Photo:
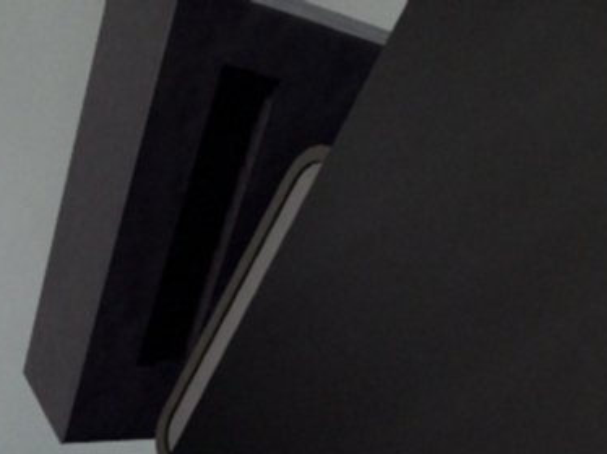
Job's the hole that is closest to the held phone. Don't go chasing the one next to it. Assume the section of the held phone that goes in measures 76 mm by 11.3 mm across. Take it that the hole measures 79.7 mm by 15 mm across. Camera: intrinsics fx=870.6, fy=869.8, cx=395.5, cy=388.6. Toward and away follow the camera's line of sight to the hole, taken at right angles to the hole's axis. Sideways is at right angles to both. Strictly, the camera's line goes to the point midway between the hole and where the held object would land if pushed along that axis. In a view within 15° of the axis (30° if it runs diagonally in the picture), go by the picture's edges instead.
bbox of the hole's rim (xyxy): [136, 64, 280, 366]
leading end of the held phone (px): (242, 302)
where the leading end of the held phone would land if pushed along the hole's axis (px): (177, 228)

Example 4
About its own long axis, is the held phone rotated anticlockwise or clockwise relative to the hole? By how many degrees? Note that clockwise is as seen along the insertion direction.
clockwise, 14°

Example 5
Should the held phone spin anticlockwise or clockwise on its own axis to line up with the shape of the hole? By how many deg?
anticlockwise, 14°

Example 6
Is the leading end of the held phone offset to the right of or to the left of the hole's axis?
left

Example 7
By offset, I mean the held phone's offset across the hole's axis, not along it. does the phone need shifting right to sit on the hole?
yes
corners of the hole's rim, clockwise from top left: (223, 64), (280, 79), (188, 366), (136, 366)

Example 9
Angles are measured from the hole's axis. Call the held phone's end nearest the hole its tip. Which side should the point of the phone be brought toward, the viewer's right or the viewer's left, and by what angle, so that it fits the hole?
The viewer's right, 4°
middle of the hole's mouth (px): (204, 231)

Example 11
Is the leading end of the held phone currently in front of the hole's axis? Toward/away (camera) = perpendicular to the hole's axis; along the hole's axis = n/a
yes

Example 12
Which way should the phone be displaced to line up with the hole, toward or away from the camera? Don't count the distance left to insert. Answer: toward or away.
away
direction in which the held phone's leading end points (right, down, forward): [-0.60, -0.51, 0.62]

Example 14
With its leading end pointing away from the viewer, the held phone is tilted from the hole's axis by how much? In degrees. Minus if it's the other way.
1
